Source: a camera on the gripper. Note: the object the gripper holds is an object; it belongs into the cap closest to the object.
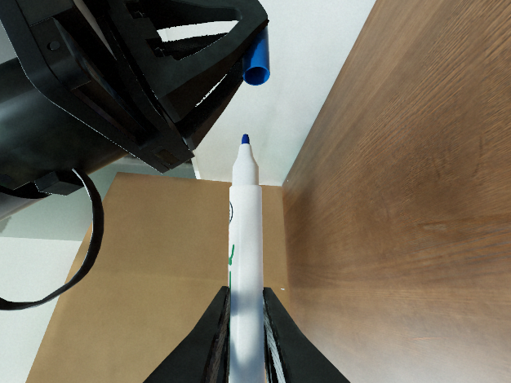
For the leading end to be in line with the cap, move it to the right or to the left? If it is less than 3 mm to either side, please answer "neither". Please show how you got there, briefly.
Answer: Leading end at (245, 133), cap at (256, 76)
Gap along the axis ≈ 38.2 mm
Pushed straight in, it lands at (244, 65)
Its miss has a component of 11.6 px to the left
Scale that way ≈ 1.83 px/mm
Offset = 11.6 / 1.83 = 6.3 mm
Answer: right
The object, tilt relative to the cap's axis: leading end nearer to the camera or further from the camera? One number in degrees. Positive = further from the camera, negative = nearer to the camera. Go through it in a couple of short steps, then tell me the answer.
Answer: If it were straight, the object would be seen about 64° from end-on
It's seen about 64° from end-on
Its tail end leans 64 - 64 = 0°
Answer: 0
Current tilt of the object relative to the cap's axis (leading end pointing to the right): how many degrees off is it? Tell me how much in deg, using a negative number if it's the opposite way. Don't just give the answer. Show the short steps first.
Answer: Leading end at (245, 133)
50 mm back along its center line: (245, 234)
If it were straight, that would be at (246, 234)
The difference has a component of 1.1 px to the left
At about 2.13 px/mm, that's 1.1 / 2.13 = 0.5 mm
Its tail end leans asin(0.5 / 50) = 1° that way, so its leading end points to the right
Answer: 1
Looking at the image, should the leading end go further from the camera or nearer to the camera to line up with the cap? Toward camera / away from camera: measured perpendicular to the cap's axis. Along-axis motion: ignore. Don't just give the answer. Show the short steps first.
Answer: Leading end at (245, 133), cap at (256, 76)
Gap along the axis ≈ 38.2 mm
Pushed straight in, it lands at (244, 65)
Its miss has a component of 11.4 px nearer to the camera
Scale that way ≈ 1.41 px/mm
Offset = 11.4 / 1.41 = 8.1 mm
Answer: further
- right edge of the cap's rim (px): (268, 75)
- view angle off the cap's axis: 51°
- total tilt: 1°
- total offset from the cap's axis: 10.3 mm
